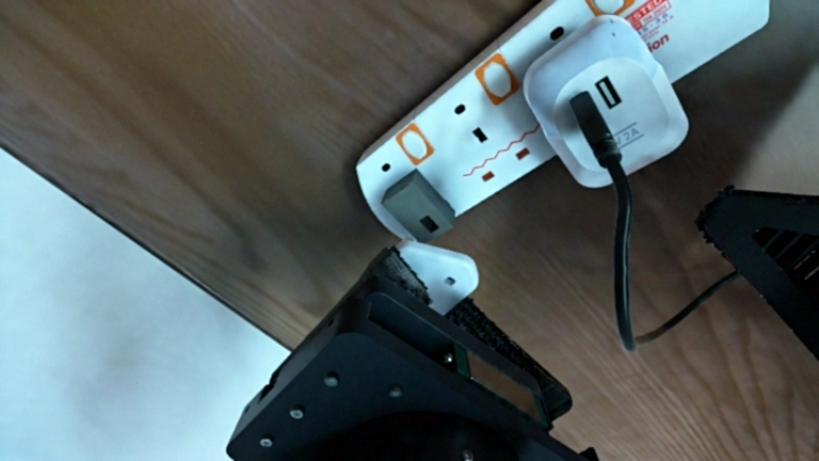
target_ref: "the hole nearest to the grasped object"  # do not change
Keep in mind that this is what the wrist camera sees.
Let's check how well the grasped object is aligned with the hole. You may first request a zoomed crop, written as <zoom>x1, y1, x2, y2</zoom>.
<zoom>360, 200, 470, 310</zoom>
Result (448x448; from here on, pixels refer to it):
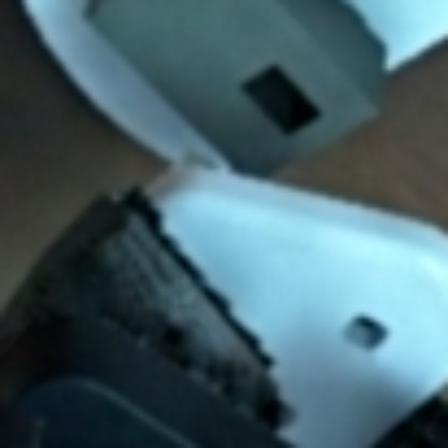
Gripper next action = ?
Roll the grasped object 15 degrees clockwise, as seen from its tail end. Shift the grasped object 8.3 mm right and 4.9 mm toward the camera. Then push it straight in.
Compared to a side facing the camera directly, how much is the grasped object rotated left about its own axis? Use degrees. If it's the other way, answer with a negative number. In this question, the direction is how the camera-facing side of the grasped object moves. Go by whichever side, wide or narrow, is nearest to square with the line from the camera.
-23
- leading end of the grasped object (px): (205, 165)
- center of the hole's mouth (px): (281, 100)
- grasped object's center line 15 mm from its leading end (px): (188, 234)
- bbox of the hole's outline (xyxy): [238, 62, 324, 137]
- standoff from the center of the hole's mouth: 11.9 mm
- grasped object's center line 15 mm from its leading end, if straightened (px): (187, 235)
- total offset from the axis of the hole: 9.6 mm
